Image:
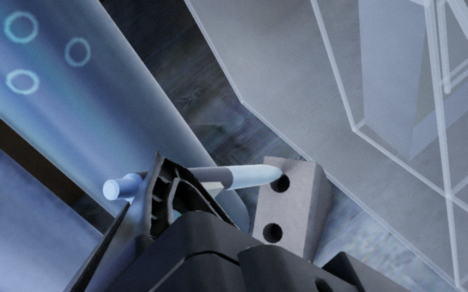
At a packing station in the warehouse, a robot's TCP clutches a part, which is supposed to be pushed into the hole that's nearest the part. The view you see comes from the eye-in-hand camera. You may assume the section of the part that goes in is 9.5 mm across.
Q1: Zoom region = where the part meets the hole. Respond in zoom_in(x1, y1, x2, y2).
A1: zoom_in(230, 120, 330, 220)
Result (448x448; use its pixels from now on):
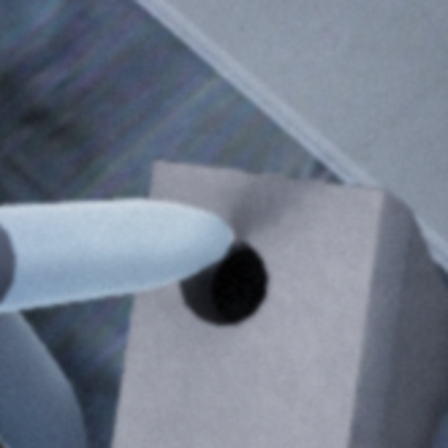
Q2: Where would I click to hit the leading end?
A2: (224, 236)
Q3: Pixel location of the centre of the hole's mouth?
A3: (223, 281)
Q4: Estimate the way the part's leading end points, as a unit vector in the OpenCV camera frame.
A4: [0.43, 0.02, 0.90]
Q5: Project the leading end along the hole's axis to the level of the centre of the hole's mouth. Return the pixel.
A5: (225, 236)
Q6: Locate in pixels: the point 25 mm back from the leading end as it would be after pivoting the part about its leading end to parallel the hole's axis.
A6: (184, 220)
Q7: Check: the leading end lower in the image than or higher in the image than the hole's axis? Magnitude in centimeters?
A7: 0.56 cm higher
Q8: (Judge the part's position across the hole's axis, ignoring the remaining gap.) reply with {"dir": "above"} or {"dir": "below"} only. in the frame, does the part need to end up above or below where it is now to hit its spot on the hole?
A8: {"dir": "below"}
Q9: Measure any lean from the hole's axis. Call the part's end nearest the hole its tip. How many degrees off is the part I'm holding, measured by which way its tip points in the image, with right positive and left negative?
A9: 9°
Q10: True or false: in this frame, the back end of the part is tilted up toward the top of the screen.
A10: False
